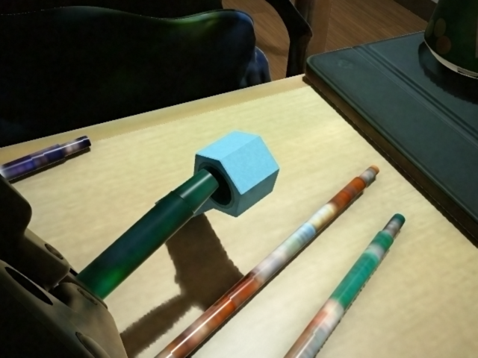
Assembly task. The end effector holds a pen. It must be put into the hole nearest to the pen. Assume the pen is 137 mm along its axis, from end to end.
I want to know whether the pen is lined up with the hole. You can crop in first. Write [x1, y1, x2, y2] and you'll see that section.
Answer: [100, 100, 270, 270]
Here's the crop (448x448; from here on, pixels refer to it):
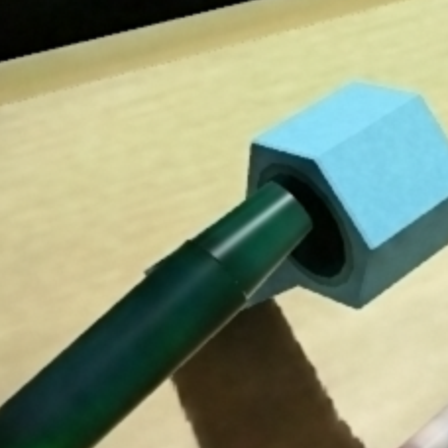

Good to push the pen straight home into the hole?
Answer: No. Tilt the pen's tail end 9 degrees up in the image and 14 degrees towards the camera, pivoting on its leading end. Move the pen 3.5 mm down in the image and 5.0 mm away from the camera. Then guide it straight in.
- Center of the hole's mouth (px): (303, 226)
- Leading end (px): (291, 204)
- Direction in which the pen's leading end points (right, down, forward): [0.70, -0.65, 0.29]
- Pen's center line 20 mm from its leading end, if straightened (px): (175, 277)
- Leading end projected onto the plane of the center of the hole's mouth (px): (304, 195)
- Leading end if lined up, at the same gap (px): (290, 235)
